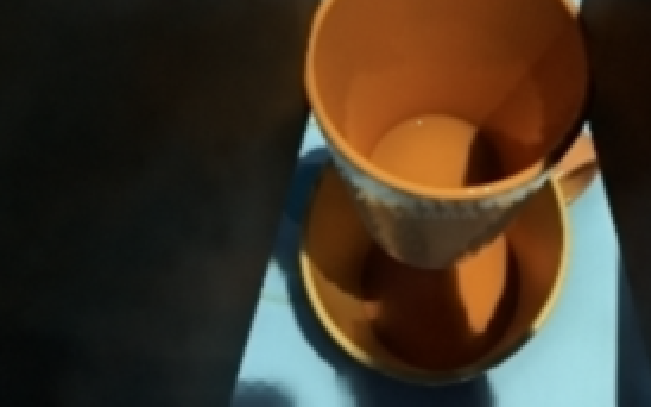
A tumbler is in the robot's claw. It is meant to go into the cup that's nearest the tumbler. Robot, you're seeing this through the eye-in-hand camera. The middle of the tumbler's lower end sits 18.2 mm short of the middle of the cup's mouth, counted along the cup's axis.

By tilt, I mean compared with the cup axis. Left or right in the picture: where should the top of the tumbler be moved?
Left
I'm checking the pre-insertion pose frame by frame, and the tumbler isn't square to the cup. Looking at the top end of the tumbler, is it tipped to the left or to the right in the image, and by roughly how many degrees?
To the right, about 5°
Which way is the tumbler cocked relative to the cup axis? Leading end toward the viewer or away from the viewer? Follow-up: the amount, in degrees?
2° away
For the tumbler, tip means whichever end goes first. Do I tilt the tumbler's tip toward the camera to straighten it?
Yes.
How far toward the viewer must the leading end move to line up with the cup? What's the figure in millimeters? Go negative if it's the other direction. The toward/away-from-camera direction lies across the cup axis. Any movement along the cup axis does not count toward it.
+0.4
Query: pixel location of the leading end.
(434, 187)
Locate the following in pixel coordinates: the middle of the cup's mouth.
(434, 223)
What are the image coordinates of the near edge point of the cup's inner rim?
(449, 371)
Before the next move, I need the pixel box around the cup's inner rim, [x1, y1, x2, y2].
[307, 107, 561, 370]
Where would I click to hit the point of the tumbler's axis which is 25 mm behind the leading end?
(441, 133)
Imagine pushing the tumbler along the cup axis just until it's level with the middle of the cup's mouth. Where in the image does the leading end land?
(437, 221)
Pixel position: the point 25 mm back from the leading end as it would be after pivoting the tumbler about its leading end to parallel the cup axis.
(429, 129)
